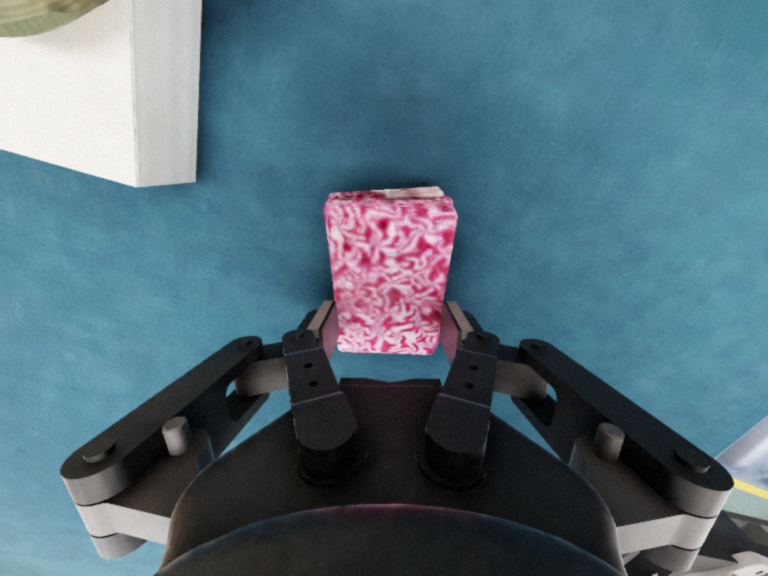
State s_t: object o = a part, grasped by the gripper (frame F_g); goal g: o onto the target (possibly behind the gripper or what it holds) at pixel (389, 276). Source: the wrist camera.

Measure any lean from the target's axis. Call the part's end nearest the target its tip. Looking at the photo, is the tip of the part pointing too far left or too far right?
It's pointing too far right.
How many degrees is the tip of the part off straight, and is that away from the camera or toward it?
8.7°, toward the camera
